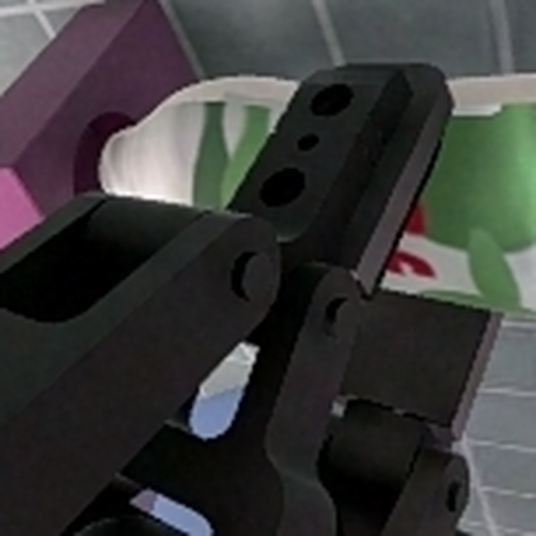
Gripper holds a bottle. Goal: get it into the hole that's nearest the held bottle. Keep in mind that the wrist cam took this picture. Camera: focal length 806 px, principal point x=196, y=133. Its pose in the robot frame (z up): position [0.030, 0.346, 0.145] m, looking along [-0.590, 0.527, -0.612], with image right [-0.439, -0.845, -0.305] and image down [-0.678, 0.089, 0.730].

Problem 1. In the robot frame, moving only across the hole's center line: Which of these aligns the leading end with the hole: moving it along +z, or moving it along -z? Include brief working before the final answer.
Move down in the image ≈ 2.9 mm, along [-0.68, 0.00, 0.73]
Move farther from the camera ≈ -0.4 mm, along [-0.73, 0.00, -0.68]
z: 2.9 × 0.73 + -0.4 × -0.68 = 2.4 mm
Answer: +z
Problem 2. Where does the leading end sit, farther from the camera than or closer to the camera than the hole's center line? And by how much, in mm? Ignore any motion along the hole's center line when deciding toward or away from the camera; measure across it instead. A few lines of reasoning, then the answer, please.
Leading end at x=125, y=167, hole at x=119, y=180
Gap along the axis ≈ 1.7 mm
Pushed straight in, it lands at x=119, y=167
Its miss has a component of 1.0 px farther from the camera
Scale that way ≈ 2.73 px/mm
Offset = 1.0 / 2.73 = 0.4 mm
Answer: 0.4 mm farther
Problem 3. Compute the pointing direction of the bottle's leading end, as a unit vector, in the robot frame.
[-0.03, 0.98, -0.17]
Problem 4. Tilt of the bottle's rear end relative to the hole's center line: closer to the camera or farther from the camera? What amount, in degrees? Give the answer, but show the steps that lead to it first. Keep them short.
If it were straight, the bottle would be seen about 53° from end-on
It's seen about 45° from end-on
Its rear end leans 53 - 45 = 8° closer to the camera, so its leading end points farther from the camera
Answer: 8° closer
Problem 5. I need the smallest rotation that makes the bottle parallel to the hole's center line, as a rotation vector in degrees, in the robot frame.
[10, 0, -2]
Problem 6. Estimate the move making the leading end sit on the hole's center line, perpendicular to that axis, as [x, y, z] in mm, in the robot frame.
[-1.7, 0.0, 2.4]
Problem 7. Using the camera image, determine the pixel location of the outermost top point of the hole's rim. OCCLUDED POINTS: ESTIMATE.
x=113, y=111
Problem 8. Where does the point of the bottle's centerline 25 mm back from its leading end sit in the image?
x=212, y=173
